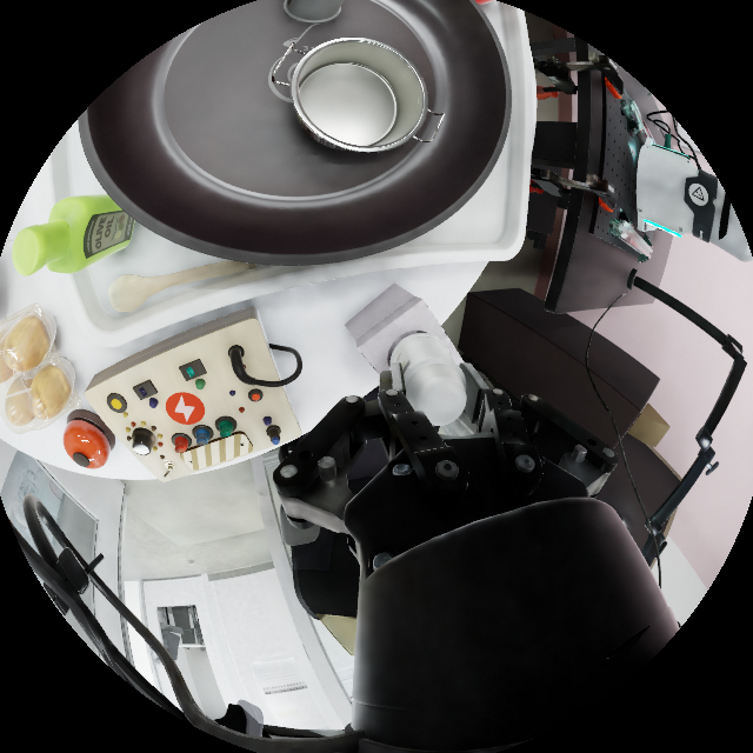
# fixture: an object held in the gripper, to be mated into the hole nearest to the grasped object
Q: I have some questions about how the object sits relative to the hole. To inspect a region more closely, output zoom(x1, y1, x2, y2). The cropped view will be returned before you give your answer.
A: zoom(340, 270, 500, 430)
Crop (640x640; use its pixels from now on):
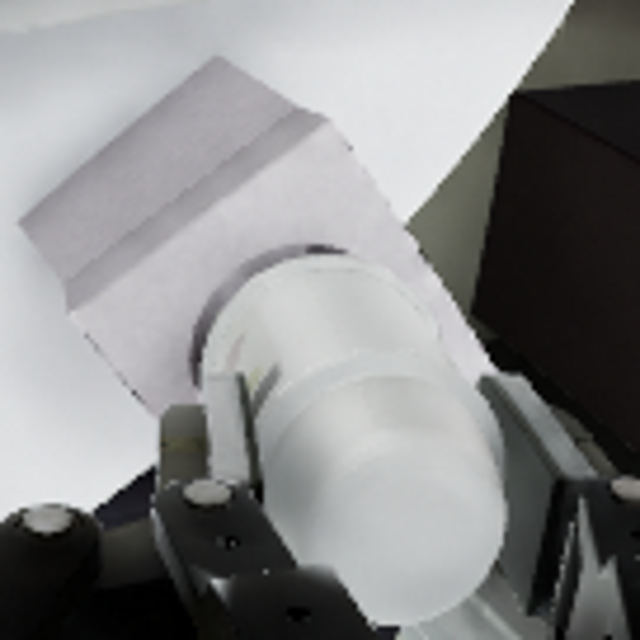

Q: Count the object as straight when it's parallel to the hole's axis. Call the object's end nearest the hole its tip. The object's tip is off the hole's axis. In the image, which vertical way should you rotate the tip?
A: Up

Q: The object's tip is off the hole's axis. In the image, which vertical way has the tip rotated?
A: Down

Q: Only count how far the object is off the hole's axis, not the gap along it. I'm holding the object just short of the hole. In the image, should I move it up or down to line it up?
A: down

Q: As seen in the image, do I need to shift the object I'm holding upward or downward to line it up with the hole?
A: downward
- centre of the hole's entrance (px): (302, 354)
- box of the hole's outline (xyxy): [190, 244, 408, 459]
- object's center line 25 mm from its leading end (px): (347, 420)
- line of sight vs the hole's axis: 23°
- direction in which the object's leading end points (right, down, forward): [0.00, -0.34, 0.94]

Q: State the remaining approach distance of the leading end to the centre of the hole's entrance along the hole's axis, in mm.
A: Unclear from this far: probably 7 to 31 mm. A closer look would settle it.
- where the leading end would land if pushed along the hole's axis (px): (291, 336)
